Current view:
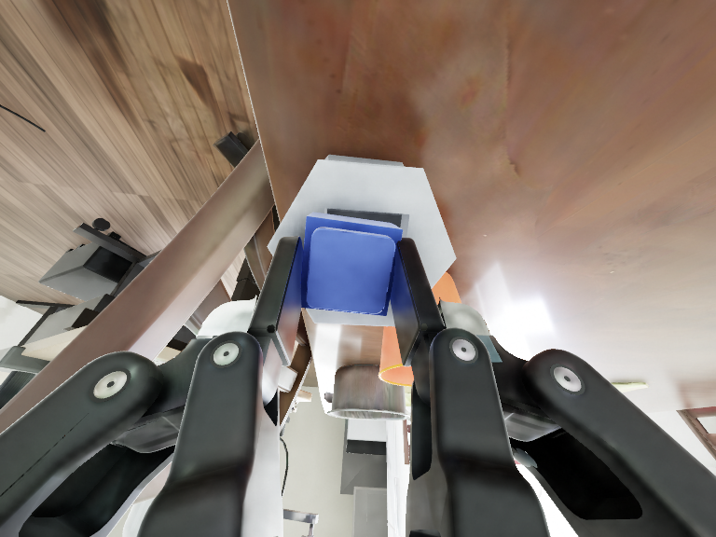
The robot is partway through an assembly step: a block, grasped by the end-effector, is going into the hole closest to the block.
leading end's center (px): (347, 256)
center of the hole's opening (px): (363, 253)
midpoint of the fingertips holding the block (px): (347, 255)
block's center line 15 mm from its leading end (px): (348, 266)
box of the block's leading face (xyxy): [305, 211, 392, 296]
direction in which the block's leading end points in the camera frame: [-0.07, -0.28, 0.96]
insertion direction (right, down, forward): [-0.04, -0.31, 0.95]
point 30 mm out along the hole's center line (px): (370, 277)
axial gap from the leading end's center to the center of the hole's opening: 2.8 mm
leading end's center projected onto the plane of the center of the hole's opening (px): (347, 254)

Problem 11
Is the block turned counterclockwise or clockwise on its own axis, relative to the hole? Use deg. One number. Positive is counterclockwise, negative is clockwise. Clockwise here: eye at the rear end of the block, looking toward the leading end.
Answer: -4

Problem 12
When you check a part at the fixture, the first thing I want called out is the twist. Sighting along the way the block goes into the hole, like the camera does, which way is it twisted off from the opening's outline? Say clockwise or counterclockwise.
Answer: clockwise

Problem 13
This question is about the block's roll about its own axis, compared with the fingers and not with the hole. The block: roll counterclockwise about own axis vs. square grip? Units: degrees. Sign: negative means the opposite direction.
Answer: -6

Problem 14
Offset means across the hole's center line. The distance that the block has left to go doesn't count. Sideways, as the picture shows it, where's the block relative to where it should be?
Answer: Too far left
